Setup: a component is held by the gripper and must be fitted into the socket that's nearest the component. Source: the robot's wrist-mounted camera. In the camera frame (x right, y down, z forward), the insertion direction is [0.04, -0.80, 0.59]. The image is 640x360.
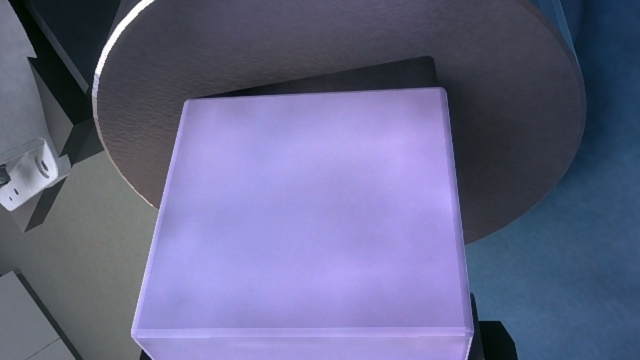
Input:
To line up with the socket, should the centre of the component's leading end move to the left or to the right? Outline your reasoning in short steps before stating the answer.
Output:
Leading end at (324, 168), socket at (335, 154)
Gap along the axis ≈ 7.3 mm
Pushed straight in, it lands at (325, 143)
Its miss has a component of 10.3 px to the left
Scale that way ≈ 4.22 px/mm
Offset = 10.3 / 4.22 = 2.4 mm
Answer: Right
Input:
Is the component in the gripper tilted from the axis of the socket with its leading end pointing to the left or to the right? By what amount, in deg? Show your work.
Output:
Leading end at (324, 168)
30 mm back along its center line: (318, 288)
If it were straight, that would be at (318, 288)
The difference has a component of 0.6 px to the right
At about 5.04 px/mm, that's 0.6 / 5.04 = 0.1 mm
Its rear end leans asin(0.1 / 30) = 0° that way
Answer: 0 degrees
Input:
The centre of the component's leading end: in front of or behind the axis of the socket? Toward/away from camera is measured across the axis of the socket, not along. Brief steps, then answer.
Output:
Leading end at (324, 168), socket at (335, 154)
Gap along the axis ≈ 7.3 mm
Pushed straight in, it lands at (325, 143)
Its miss has a component of 10.6 px toward the viewer
Scale that way ≈ 2.68 px/mm
Offset = 10.6 / 2.68 = 4.0 mm
Answer: In front
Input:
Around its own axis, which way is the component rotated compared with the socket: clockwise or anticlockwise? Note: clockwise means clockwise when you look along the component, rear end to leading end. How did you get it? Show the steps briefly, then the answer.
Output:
Across its leading end, its midline runs from (213, 171) to (439, 164)
Matched to the socket, that would run from (219, 183) to (438, 152)
So it's rolled about 10° clockwise
Answer: Clockwise
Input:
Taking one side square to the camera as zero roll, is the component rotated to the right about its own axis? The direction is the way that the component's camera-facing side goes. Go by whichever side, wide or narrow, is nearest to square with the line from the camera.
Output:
No
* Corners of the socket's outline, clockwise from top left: (186, 98), (433, 54), (459, 201), (267, 224)
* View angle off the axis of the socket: 51 degrees
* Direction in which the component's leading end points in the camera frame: [0.04, -0.80, 0.60]
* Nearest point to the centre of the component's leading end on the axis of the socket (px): (334, 179)
